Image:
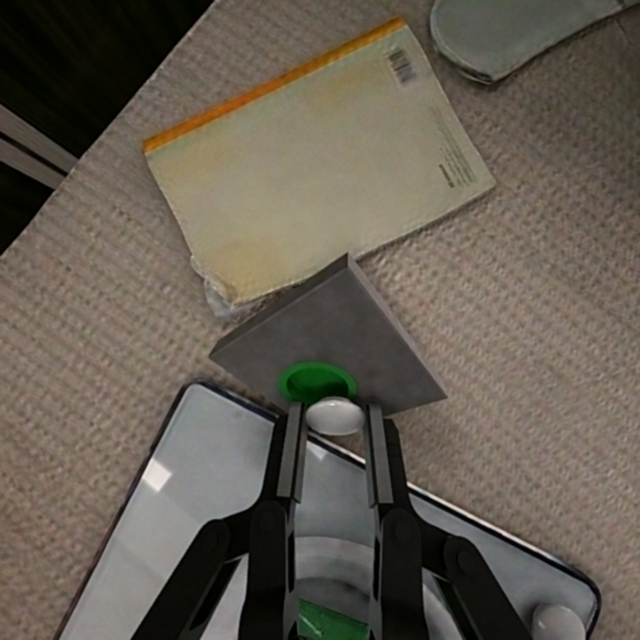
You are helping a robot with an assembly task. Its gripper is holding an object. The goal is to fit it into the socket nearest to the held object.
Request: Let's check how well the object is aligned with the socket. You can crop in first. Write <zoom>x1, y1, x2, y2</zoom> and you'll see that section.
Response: <zoom>250, 340, 410, 500</zoom>
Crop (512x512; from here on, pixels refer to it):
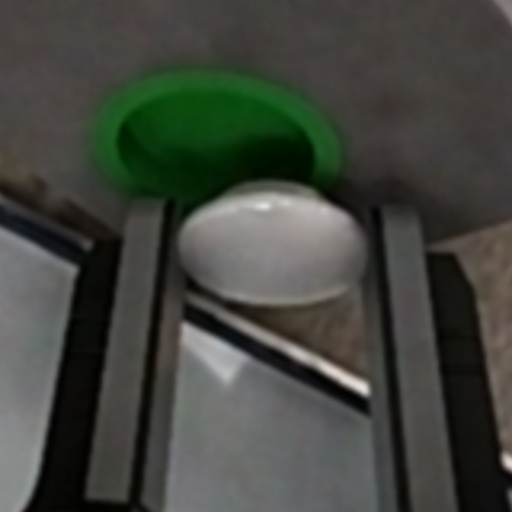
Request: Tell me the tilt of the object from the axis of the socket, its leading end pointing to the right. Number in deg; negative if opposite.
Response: -2
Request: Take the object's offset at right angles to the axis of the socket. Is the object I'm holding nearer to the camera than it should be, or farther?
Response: It's farther than it should be.
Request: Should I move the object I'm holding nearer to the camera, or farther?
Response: I should move it nearer.
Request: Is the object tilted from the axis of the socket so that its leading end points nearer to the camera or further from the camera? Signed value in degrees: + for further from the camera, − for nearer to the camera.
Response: 0
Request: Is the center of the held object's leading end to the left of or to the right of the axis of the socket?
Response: Right
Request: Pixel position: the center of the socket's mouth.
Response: (215, 155)
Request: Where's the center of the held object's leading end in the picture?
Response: (273, 215)
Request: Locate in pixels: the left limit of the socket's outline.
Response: (116, 145)
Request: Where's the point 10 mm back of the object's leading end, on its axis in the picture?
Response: (272, 277)
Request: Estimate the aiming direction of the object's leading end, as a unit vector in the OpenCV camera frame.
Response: [0.06, -0.63, 0.78]
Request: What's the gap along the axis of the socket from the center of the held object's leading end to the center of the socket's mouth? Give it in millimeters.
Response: 3 mm
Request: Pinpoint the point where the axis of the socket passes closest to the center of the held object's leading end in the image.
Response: (213, 171)
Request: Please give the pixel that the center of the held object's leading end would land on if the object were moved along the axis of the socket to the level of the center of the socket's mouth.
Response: (273, 199)
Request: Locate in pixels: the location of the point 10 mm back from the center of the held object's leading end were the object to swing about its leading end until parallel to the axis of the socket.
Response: (270, 276)
